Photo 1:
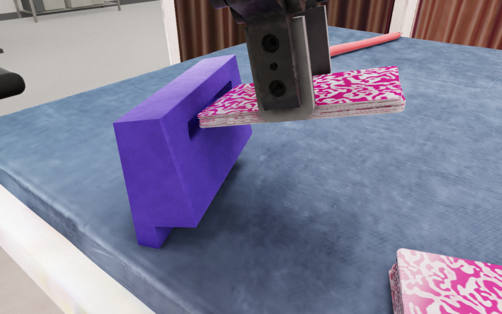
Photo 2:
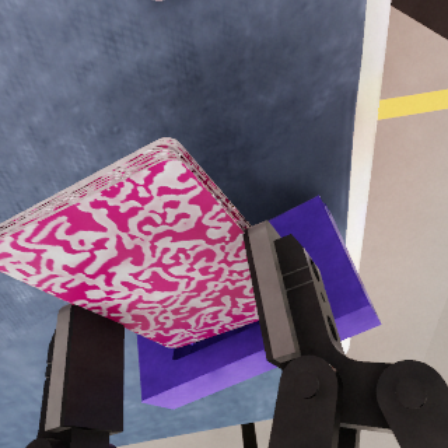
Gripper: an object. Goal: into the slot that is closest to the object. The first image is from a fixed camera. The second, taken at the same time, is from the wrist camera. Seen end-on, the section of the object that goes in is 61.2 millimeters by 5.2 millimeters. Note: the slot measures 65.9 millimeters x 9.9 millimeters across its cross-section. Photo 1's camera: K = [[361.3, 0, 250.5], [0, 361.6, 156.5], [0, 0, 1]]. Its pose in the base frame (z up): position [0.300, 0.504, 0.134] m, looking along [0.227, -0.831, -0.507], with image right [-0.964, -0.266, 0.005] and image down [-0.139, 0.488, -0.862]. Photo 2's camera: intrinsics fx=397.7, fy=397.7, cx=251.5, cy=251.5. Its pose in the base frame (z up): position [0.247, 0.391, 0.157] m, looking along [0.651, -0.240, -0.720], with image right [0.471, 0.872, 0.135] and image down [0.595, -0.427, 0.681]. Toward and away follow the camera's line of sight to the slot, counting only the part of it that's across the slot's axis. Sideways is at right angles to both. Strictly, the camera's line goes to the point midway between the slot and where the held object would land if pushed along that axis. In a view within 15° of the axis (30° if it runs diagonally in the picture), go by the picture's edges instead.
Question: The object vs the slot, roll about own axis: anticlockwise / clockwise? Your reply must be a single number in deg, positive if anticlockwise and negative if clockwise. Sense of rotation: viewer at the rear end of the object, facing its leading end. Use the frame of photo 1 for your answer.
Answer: -4

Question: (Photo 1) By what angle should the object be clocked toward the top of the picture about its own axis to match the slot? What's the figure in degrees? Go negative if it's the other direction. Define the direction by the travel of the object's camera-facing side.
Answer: -4
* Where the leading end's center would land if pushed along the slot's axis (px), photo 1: (211, 104)
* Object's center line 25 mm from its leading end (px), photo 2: (206, 300)
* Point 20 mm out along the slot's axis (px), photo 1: (248, 103)
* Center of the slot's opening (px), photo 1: (213, 107)

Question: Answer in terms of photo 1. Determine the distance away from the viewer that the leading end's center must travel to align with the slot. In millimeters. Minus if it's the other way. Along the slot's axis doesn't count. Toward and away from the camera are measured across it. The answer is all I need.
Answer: 2
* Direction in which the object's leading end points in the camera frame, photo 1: [-0.94, 0.05, 0.34]

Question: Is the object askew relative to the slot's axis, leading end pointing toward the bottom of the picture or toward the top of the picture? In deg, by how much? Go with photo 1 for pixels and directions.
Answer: 0°

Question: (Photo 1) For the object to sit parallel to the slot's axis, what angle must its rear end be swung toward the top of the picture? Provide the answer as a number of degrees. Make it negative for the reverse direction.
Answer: 0
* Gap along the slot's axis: 4 mm
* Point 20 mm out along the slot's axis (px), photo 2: (213, 305)
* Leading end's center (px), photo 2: (239, 322)

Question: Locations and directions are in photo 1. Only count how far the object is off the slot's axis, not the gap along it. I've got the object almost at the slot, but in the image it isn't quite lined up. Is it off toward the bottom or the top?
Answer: top

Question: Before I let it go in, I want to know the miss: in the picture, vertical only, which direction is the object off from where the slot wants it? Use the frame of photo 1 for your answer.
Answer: Up
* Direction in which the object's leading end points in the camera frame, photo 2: [0.42, 0.44, 0.79]
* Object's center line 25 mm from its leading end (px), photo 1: (263, 98)
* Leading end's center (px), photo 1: (218, 103)
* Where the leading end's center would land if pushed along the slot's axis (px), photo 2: (243, 324)
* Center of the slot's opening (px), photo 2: (238, 321)
